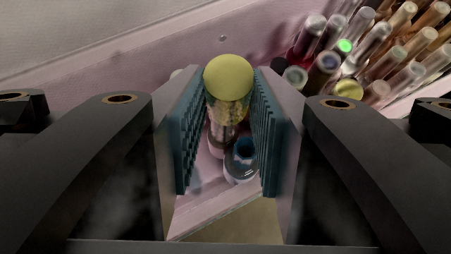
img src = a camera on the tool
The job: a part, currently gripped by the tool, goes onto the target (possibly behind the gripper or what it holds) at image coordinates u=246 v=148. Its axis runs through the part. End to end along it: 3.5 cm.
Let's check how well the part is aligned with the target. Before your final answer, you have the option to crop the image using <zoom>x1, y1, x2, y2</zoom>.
<zoom>170, 60, 310, 200</zoom>
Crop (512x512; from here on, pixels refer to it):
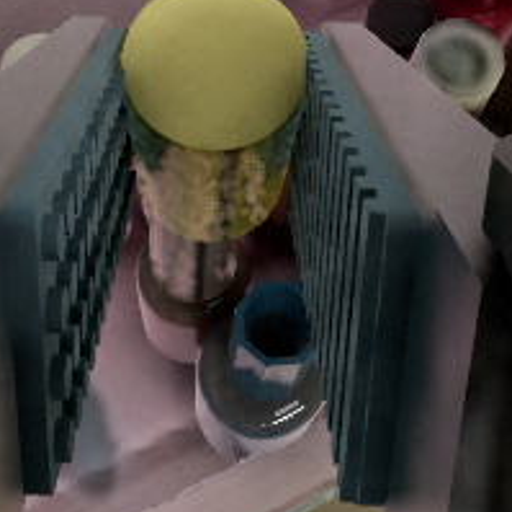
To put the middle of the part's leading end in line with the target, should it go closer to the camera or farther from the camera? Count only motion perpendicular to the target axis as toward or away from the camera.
Closer
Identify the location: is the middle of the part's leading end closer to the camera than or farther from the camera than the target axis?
Farther
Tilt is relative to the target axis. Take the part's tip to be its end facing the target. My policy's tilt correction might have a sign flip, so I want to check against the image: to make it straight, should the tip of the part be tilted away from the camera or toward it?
The tip should be tilted toward the camera.
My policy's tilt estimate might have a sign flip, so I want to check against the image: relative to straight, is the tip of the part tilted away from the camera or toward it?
The tip is tilted away from the camera.
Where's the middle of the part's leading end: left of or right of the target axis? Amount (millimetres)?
15 mm left
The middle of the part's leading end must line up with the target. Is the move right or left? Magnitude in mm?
15 mm right
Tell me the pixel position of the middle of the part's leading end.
(210, 172)
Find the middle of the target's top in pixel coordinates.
(279, 322)
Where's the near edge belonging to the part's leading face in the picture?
(197, 241)
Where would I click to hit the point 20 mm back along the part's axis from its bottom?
(213, 116)
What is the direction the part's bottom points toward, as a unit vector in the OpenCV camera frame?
[-0.01, 0.26, 0.96]
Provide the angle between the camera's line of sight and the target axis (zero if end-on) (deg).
17
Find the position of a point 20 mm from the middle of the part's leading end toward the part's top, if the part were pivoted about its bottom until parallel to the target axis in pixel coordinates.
(214, 102)
